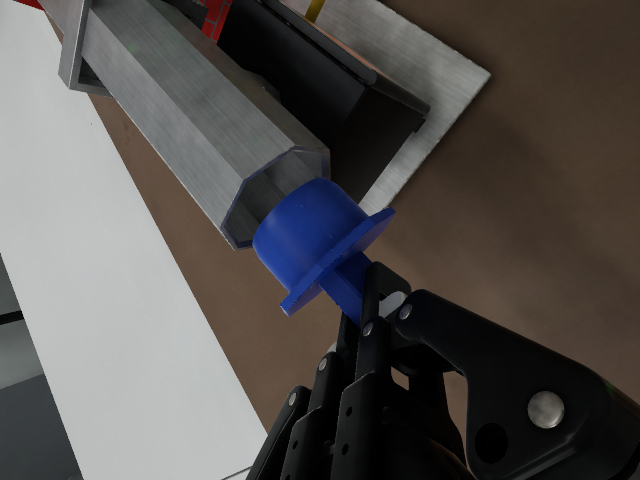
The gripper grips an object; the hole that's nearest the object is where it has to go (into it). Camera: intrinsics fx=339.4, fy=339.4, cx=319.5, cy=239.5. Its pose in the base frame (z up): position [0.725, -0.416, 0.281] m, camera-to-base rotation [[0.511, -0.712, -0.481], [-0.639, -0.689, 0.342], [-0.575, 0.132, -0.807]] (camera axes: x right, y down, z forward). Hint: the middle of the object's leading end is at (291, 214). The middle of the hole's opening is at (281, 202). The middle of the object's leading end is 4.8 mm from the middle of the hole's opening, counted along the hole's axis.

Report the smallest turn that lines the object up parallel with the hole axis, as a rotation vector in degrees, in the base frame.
[-8, 0, 4]

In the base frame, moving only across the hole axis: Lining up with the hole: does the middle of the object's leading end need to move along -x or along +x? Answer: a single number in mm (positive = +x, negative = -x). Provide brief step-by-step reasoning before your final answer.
Move right ≈ 0.4 mm, along [0.85, 0.00, -0.52]
Move farther from the camera ≈ -6.0 mm, along [-0.52, 0.00, -0.85]
x: 0.4 × 0.85 + -6.0 × -0.52 = 3.5 mm
Answer: 3.5

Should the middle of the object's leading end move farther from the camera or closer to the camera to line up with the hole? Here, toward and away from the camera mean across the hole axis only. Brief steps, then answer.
Leading end at (291, 214), hole at (281, 202)
Gap along the axis ≈ 4.8 mm
Pushed straight in, it lands at (285, 207)
Its miss has a component of 6.4 px farther from the camera
Scale that way ≈ 1.06 px/mm
Offset = 6.4 / 1.06 = 6.0 mm
Answer: closer

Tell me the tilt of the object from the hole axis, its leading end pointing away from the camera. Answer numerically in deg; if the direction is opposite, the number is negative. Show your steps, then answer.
Leading end at (291, 214)
30 mm back along its center line: (336, 261)
If it were straight, that would be at (334, 260)
The difference has a component of 3.0 px farther from the camera
At about 0.62 px/mm, that's 3.0 / 0.62 = 4.8 mm
Its back end leans asin(4.8 / 30) = 9° that way, so its leading end points closer to the camera
Answer: -9

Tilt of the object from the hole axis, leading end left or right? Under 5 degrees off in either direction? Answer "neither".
neither

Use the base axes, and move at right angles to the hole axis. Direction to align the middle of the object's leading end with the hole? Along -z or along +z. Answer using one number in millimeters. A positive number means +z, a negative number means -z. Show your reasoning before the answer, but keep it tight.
Move right ≈ 0.4 mm, along [0.85, 0.00, -0.52]
Move farther from the camera ≈ -6.0 mm, along [-0.52, 0.00, -0.85]
z: 0.4 × -0.52 + -6.0 × -0.85 = 4.9 mm
Answer: 4.9

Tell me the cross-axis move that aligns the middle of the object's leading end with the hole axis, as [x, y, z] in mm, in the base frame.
[3.4, 0.0, 4.9]

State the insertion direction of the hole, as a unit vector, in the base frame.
[0.00, 1.00, 0.00]

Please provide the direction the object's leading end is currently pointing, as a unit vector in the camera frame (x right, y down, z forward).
[-0.68, -0.71, 0.19]

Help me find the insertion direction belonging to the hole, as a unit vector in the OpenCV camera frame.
[-0.64, -0.69, 0.34]

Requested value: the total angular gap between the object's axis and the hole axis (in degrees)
9 degrees
